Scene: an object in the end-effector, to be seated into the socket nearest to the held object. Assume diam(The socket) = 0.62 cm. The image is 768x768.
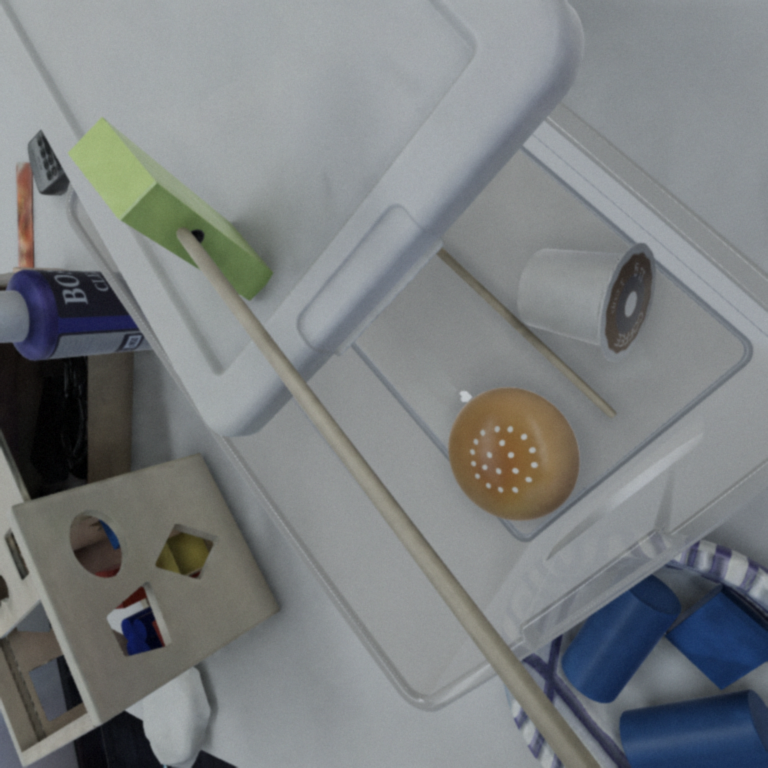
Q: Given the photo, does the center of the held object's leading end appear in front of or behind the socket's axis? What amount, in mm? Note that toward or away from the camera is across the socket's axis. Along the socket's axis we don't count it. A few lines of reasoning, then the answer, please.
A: Leading end at (181, 231), socket at (194, 238)
Gap along the axis ≈ 1.5 mm
Pushed straight in, it lands at (178, 228)
Its miss has a component of 17.5 px toward the viewer
Scale that way ≈ 2.27 px/mm
Offset = 17.5 / 2.27 = 7.7 mm
So: In front, 7.7 mm

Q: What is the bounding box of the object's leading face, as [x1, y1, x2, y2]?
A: [174, 225, 187, 237]

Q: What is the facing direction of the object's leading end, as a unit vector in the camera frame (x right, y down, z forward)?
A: [-0.59, -0.72, 0.36]
